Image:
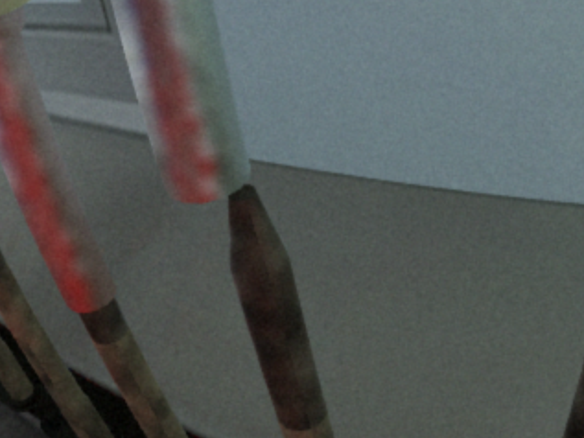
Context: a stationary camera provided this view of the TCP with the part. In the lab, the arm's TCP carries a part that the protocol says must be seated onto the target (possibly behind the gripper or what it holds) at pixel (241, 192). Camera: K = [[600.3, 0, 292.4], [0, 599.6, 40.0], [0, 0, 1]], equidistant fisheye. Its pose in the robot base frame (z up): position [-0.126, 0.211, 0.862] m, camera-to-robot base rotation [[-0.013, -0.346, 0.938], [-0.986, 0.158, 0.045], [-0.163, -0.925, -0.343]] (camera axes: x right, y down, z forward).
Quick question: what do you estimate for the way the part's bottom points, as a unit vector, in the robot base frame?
[-0.01, 0.00, -1.00]

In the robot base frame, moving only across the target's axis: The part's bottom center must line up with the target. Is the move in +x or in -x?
-x

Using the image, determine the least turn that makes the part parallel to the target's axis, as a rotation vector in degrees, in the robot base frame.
[0, 0, 0]

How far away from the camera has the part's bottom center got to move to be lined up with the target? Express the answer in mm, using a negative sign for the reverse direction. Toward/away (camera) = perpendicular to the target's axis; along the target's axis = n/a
-3

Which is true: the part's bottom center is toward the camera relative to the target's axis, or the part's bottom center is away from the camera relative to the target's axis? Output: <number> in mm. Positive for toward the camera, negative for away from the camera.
-3
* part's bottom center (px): (207, 178)
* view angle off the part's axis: 59°
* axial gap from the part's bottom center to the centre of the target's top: 2 mm
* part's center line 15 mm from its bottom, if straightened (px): (181, 79)
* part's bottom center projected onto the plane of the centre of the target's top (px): (210, 188)
